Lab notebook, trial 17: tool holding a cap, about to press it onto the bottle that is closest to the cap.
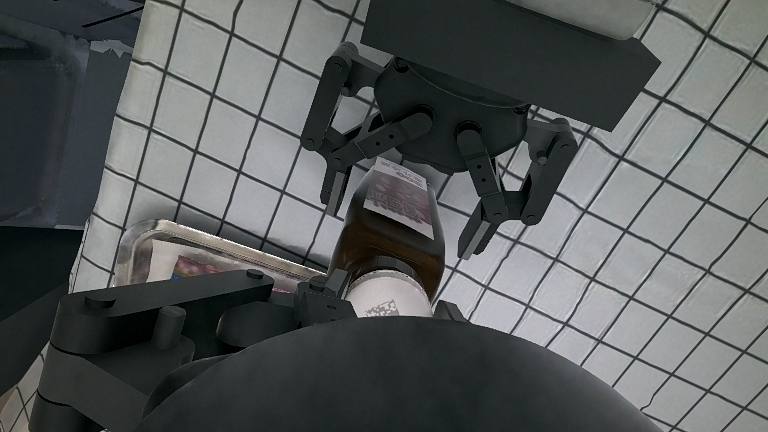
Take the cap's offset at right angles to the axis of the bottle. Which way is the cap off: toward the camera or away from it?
Toward the camera, 2.2 mm.

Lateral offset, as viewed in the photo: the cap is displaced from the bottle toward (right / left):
Right

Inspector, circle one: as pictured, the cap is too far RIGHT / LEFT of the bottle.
Right

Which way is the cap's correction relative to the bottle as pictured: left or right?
Left

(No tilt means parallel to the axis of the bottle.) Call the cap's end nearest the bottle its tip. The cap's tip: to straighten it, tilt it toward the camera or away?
Toward, by 17.3°.

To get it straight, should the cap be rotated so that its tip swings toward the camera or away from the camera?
Toward the camera

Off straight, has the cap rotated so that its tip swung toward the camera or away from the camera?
Away from the camera

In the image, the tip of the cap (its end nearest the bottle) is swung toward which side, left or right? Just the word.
left

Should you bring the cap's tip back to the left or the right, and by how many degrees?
The right, 2.6°
